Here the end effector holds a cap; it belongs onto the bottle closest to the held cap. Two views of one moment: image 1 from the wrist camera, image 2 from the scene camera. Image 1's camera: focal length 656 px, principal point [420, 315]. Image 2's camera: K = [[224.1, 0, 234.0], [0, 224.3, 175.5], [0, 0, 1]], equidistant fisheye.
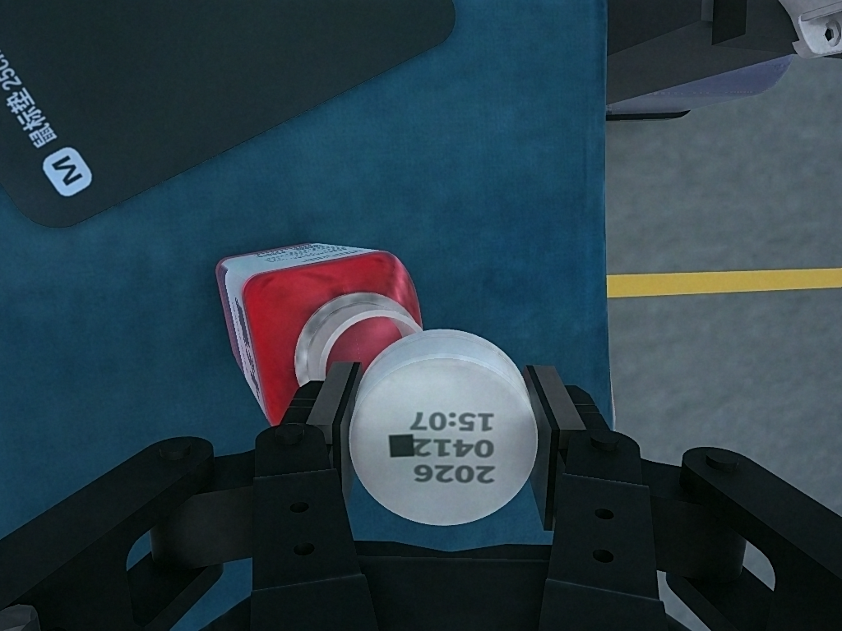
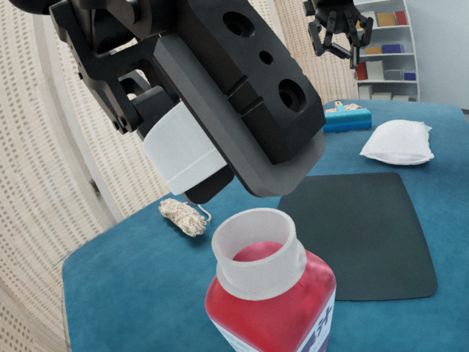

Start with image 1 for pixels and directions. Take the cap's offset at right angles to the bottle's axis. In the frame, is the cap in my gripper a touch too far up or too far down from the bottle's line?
down
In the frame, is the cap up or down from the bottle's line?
It's down from the line in the frame.
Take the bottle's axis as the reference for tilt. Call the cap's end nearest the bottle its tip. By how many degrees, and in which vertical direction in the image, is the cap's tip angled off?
9° up
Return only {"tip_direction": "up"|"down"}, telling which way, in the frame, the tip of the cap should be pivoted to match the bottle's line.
{"tip_direction": "down"}
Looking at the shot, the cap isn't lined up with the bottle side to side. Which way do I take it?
Left
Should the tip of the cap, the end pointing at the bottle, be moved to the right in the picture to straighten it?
No
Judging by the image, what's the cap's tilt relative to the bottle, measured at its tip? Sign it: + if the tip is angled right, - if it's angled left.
22°
